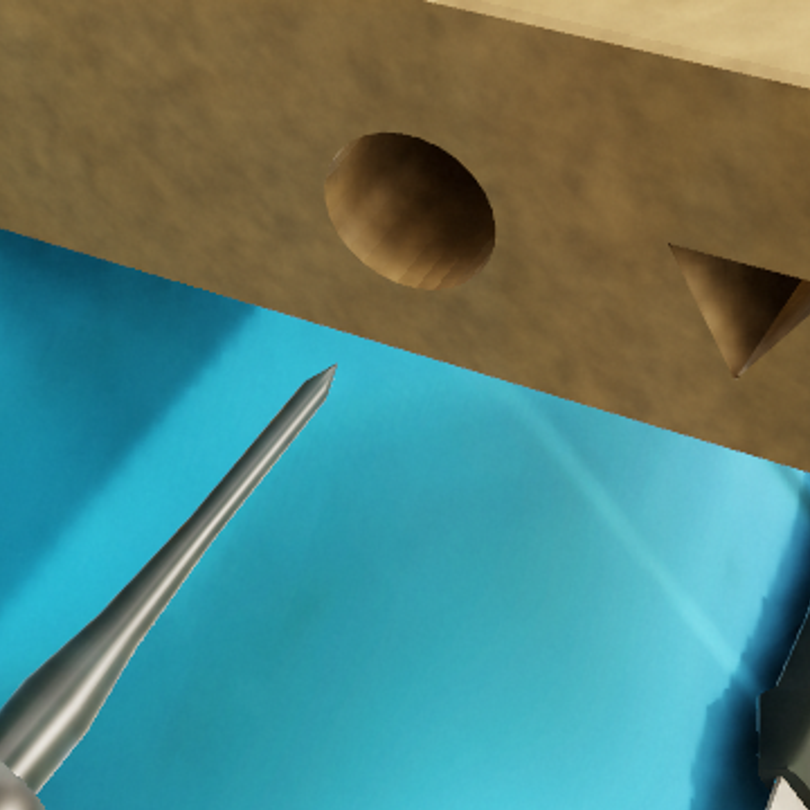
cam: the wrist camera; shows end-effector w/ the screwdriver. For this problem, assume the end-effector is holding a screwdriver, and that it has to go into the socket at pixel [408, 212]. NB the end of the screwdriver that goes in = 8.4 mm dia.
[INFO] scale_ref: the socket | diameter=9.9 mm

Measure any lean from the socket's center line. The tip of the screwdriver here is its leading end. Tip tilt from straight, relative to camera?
10° toward the camera.

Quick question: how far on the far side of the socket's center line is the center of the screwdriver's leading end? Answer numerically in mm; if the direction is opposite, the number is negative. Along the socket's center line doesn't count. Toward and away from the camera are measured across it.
-9.2

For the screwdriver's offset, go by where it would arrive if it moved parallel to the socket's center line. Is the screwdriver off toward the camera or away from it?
toward

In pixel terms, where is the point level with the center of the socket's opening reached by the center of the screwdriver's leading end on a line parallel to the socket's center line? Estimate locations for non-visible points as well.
[524, 129]

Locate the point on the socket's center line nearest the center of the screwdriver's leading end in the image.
[225, 437]

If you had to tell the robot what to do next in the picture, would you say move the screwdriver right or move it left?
I'd say move it left.

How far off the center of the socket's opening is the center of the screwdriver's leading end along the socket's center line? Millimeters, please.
19.8 mm

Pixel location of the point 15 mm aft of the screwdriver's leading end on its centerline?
[151, 588]

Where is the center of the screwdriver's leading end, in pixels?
[337, 363]

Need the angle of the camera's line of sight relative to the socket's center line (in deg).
44°
